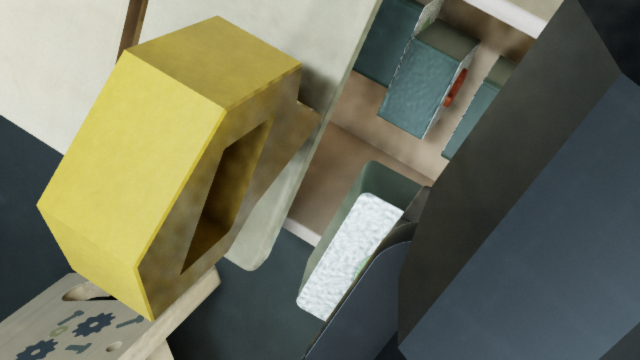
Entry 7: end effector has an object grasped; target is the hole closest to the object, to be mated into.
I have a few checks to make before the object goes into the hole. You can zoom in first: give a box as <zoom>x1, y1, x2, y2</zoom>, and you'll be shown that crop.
<zoom>10, 0, 360, 350</zoom>
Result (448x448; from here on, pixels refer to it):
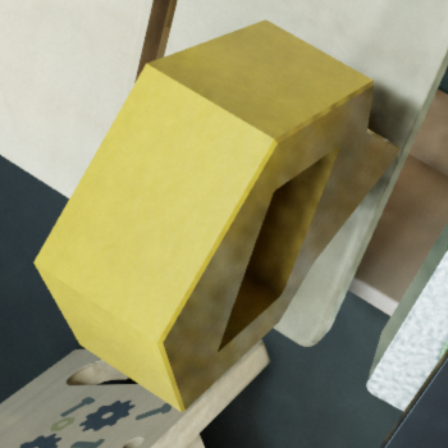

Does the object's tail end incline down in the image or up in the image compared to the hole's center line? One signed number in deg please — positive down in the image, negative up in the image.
-4

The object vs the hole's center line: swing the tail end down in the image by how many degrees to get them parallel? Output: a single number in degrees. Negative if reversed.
4

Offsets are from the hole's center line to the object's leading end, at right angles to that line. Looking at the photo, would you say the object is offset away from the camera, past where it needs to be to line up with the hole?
Yes

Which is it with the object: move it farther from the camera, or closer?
Move it closer to the camera, 5.0 mm.

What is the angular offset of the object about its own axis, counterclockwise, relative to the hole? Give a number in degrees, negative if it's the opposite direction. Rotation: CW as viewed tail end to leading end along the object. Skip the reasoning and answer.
-9

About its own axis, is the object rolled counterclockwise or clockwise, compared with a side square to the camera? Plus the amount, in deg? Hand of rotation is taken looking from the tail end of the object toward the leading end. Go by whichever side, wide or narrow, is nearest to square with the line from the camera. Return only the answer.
Counterclockwise, 27°

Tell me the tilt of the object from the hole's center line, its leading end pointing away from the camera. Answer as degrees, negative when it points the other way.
-13

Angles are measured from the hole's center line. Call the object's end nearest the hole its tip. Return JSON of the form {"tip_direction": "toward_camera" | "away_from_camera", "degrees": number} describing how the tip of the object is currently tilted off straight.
{"tip_direction": "toward_camera", "degrees": 13}
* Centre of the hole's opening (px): [278, 249]
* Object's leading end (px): [410, 293]
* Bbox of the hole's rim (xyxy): [215, 144, 341, 354]
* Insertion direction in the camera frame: [-0.85, -0.50, 0.16]
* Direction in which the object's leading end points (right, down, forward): [-0.89, -0.46, -0.07]
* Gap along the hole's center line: 26.3 mm
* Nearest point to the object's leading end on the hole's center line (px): [391, 318]
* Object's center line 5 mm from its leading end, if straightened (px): [432, 306]
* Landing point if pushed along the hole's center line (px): [300, 226]
